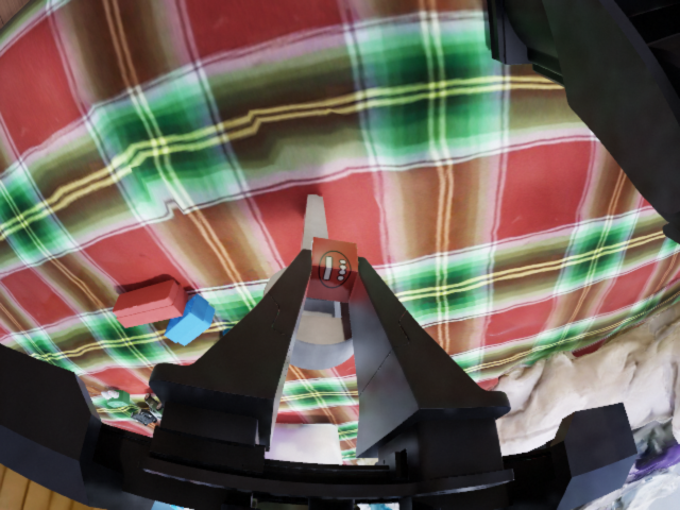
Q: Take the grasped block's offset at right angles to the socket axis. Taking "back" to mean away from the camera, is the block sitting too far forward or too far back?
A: too far back
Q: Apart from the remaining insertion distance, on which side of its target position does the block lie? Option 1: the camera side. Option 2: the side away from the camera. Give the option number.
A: 2
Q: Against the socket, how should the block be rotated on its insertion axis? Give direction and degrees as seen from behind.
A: Anticlockwise 3°
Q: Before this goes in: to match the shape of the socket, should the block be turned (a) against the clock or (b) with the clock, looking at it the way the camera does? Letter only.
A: a
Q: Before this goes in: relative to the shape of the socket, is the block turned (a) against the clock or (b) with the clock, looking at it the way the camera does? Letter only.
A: b
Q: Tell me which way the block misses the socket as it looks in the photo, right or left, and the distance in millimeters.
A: Right, 2 millimeters
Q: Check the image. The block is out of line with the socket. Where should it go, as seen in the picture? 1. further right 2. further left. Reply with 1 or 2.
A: 2
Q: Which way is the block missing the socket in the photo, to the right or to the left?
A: It's missing it to the right.
